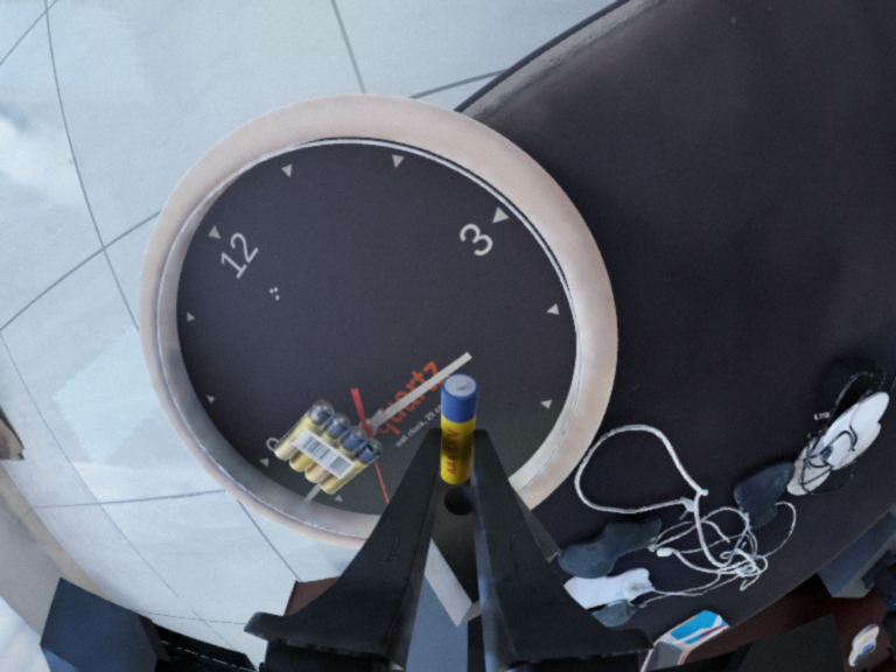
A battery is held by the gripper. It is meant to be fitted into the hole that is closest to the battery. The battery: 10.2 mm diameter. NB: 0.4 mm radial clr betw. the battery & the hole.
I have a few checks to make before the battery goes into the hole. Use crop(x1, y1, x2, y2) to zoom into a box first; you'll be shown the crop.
crop(350, 380, 530, 560)
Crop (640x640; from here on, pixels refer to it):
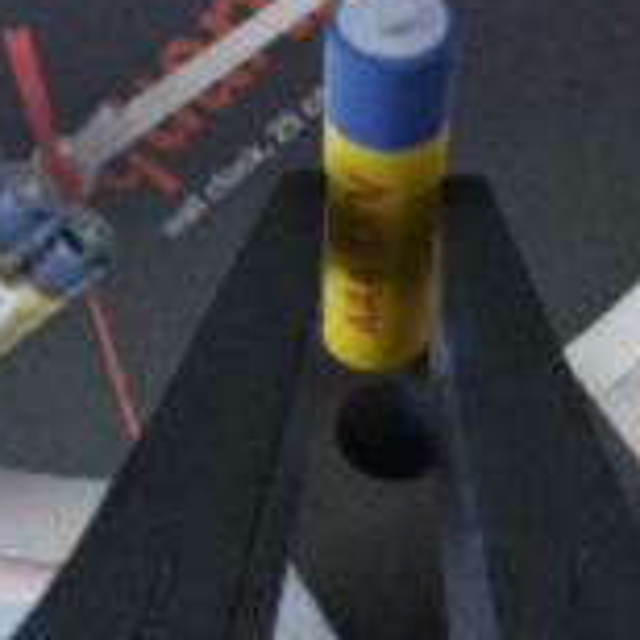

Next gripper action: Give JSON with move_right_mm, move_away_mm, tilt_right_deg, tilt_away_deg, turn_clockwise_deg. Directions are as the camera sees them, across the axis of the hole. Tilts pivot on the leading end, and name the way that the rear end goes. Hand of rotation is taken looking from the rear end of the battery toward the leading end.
{"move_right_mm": 3.8, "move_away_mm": -9.0, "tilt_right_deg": 4, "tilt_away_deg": -3, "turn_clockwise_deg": 0}
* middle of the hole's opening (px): (392, 430)
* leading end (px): (375, 330)
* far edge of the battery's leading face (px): (384, 289)
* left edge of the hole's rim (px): (336, 418)
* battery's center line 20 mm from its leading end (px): (382, 204)
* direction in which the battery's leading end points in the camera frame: [-0.02, 0.79, 0.61]
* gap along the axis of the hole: 2.7 mm
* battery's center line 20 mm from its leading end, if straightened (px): (397, 218)
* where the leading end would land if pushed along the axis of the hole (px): (372, 344)
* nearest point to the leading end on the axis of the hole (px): (396, 417)
